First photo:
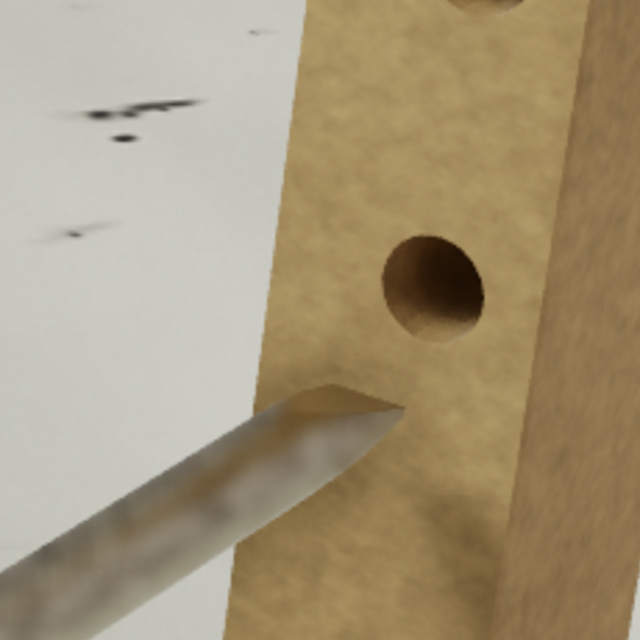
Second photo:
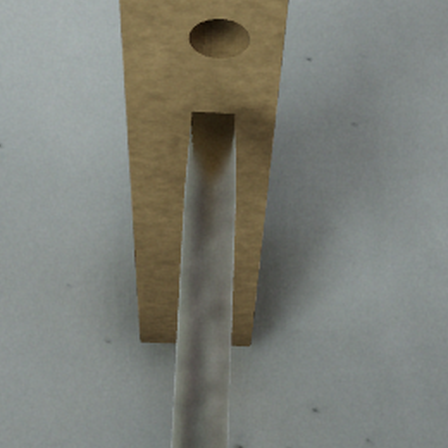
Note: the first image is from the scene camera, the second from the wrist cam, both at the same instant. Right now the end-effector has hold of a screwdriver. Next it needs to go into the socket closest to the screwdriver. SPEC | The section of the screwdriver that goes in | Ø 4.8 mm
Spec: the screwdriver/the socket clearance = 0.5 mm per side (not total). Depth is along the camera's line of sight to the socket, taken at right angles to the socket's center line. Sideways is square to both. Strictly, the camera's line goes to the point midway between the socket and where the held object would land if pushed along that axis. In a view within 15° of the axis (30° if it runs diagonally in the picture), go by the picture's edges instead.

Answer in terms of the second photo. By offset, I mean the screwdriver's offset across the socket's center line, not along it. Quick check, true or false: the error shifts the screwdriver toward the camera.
False

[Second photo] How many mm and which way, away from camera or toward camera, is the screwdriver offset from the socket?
5 mm away from the camera.

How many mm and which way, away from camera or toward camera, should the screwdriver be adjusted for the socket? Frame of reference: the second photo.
5 mm toward the camera.
